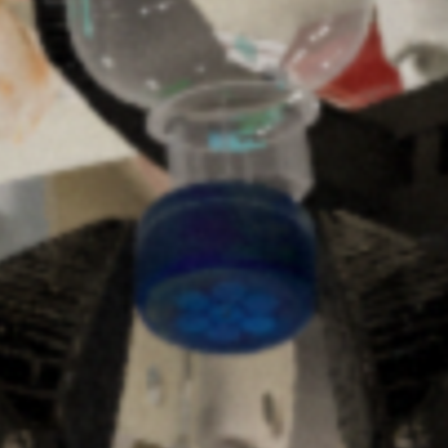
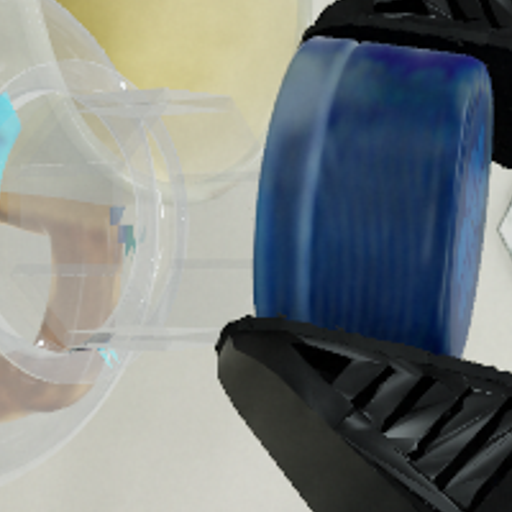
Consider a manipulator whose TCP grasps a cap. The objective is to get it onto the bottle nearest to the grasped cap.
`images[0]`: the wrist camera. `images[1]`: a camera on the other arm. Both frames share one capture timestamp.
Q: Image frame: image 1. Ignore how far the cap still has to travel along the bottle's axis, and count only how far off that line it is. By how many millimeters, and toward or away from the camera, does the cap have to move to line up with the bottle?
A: 3 mm away from the camera.
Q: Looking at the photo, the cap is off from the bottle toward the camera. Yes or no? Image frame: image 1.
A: Yes
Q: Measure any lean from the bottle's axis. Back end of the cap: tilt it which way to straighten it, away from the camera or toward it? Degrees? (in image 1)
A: Away from the camera, 23°
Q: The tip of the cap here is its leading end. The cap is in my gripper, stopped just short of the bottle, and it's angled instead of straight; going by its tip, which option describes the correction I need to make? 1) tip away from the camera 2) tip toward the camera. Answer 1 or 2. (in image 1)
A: 2
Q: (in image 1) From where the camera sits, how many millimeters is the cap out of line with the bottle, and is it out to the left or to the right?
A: 4 mm, to the left
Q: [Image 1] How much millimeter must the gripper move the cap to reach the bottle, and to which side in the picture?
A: 4 mm to the right
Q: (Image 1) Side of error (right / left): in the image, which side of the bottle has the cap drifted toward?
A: Left
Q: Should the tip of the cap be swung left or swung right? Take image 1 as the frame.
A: It should be swung left.
